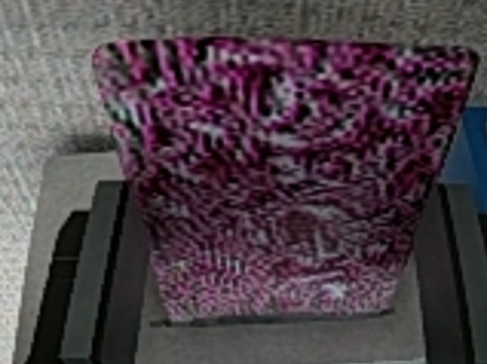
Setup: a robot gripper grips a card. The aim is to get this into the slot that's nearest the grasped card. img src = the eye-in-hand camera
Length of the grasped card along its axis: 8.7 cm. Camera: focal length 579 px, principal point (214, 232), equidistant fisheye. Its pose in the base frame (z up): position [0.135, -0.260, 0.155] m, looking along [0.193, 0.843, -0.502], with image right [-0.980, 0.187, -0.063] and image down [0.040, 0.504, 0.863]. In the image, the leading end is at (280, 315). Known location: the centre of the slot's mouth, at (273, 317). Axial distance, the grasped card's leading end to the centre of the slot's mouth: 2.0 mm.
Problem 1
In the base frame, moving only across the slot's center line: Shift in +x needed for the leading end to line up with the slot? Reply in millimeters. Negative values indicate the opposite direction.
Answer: +1.8
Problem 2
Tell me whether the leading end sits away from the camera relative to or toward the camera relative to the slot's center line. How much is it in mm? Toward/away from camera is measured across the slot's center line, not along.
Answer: Toward, 0.1 mm
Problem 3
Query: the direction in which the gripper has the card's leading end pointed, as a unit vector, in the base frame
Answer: [0.10, 0.99, 0.05]
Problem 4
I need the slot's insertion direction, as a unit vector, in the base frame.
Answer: [0.10, 1.00, 0.00]
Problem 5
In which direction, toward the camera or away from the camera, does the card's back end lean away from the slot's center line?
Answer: Away
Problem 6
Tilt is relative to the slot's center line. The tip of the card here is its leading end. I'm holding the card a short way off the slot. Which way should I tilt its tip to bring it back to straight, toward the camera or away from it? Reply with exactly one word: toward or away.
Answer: away
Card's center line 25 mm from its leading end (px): (282, 266)
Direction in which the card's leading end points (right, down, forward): [0.08, 0.55, 0.83]
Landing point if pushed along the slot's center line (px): (279, 318)
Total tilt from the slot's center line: 3 degrees
